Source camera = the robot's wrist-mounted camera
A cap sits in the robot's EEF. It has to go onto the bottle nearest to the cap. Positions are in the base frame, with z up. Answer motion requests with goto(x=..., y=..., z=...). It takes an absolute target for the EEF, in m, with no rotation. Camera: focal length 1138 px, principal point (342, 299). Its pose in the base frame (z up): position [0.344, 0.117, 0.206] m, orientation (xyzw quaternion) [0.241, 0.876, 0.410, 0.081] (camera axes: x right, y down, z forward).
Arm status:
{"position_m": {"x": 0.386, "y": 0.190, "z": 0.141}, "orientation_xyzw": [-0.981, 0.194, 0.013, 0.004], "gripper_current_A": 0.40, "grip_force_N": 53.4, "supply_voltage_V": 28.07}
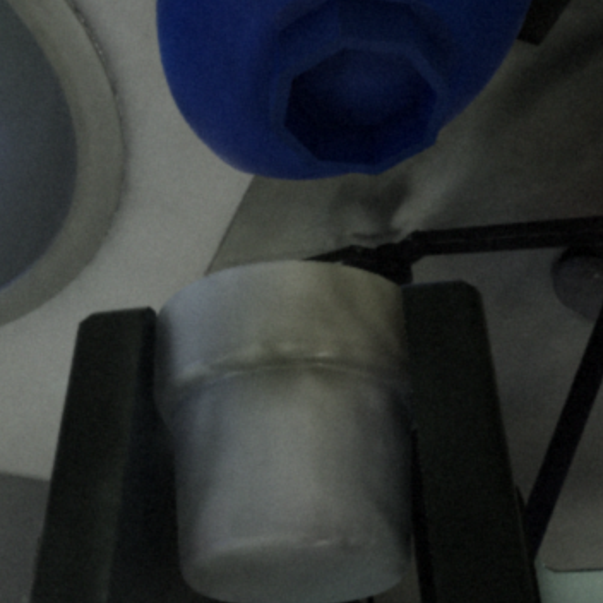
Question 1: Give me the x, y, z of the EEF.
{"x": 0.386, "y": 0.190, "z": 0.141}
